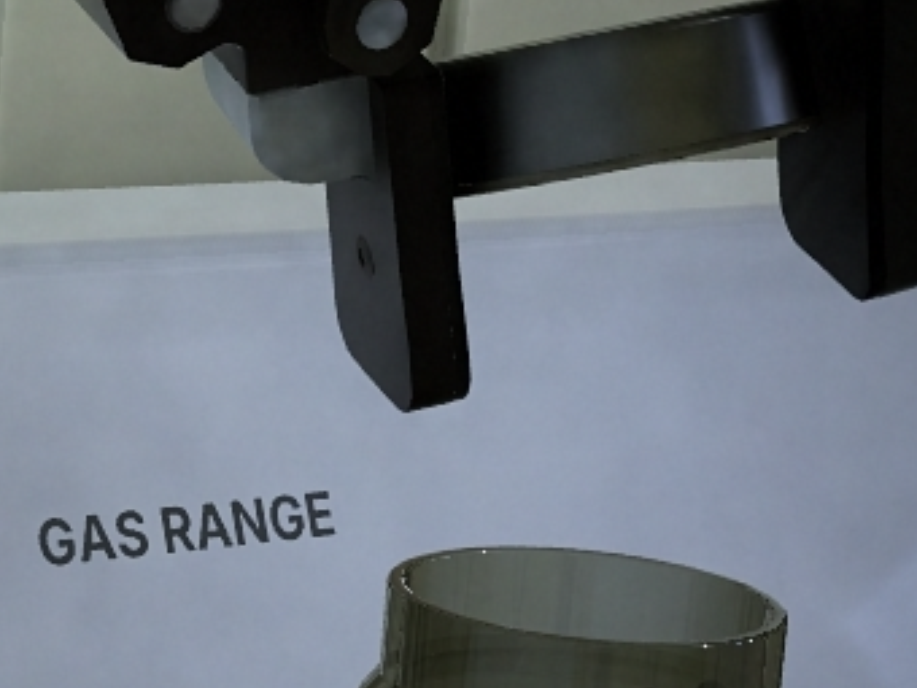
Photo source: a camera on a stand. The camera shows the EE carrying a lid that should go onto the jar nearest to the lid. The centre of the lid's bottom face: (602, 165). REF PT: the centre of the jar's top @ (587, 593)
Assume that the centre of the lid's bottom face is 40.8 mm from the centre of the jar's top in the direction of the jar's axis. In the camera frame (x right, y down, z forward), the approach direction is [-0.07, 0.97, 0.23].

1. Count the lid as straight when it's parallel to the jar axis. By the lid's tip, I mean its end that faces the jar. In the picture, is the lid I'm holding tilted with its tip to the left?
No

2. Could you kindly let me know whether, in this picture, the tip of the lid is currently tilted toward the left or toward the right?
The tip is tilted toward the right.

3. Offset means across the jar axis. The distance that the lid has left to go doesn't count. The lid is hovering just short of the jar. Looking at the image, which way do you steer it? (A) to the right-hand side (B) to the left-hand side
A

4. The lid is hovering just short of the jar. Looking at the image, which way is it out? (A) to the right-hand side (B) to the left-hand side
B

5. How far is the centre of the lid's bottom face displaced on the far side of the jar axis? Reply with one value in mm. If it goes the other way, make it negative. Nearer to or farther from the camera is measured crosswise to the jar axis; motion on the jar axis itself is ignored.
+18.2

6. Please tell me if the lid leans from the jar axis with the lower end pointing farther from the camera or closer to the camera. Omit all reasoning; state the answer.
Closer

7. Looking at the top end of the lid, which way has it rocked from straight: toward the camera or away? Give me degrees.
Away from the camera, 6°

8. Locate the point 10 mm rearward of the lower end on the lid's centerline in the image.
(585, 69)

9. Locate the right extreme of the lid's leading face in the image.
(824, 124)

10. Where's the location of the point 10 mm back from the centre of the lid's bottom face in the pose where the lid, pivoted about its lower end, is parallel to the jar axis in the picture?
(611, 68)

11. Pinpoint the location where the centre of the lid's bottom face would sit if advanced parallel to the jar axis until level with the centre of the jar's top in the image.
(564, 550)

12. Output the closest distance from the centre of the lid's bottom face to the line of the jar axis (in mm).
18.5 mm
